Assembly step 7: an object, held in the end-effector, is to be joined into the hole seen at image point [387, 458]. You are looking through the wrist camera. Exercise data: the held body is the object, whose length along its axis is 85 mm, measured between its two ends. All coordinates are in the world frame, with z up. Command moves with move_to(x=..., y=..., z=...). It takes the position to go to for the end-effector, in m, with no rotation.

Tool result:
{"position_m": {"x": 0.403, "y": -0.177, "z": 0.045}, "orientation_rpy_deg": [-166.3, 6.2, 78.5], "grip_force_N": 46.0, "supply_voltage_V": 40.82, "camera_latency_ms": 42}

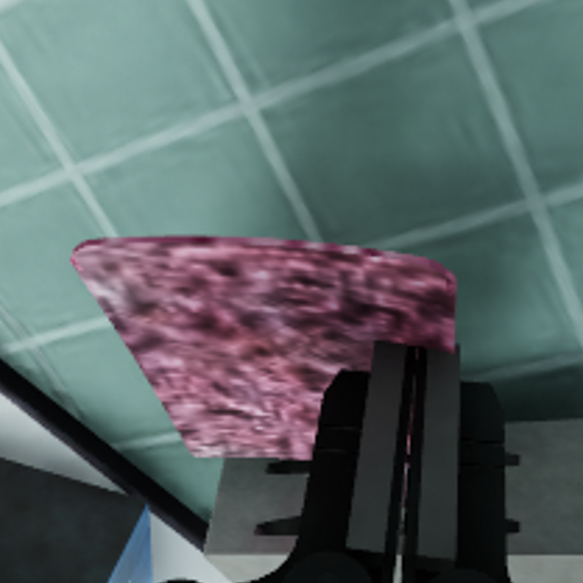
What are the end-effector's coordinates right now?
{"x": 0.403, "y": -0.177, "z": 0.045}
